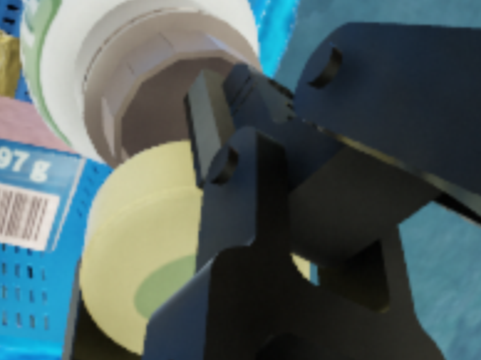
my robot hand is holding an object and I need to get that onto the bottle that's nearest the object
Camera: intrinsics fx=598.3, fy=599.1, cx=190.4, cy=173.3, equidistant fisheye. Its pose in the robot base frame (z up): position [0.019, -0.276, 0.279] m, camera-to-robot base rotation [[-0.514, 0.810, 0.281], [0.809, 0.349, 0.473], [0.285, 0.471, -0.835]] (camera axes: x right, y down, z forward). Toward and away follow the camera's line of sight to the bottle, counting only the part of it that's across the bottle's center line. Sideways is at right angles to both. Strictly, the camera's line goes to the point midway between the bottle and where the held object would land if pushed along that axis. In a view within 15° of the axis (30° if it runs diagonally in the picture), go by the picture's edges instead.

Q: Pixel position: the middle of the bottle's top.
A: [196, 131]
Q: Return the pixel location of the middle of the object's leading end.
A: [190, 229]
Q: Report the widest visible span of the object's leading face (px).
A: 204
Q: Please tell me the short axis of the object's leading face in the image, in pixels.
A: 166
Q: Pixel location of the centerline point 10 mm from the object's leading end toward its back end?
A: [194, 261]
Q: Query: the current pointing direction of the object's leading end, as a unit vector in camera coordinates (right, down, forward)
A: [-0.06, -0.50, 0.86]
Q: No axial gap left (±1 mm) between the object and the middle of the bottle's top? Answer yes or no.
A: No
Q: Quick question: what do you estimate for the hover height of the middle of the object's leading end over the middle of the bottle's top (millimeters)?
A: 11
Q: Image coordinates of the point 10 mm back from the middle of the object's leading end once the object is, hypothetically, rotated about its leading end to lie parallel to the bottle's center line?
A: [206, 259]
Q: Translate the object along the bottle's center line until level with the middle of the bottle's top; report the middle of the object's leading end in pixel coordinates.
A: [176, 201]
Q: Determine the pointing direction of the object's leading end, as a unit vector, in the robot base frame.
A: [-0.14, 0.19, -0.97]
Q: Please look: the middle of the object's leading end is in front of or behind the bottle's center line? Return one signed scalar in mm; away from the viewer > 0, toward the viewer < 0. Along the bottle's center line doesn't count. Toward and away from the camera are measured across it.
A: 12
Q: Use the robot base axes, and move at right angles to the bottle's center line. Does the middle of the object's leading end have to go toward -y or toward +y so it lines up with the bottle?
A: -y
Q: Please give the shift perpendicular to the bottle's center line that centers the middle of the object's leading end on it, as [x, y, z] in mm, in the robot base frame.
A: [-15.5, -4.6, 0.0]
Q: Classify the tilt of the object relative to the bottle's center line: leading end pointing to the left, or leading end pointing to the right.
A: Right
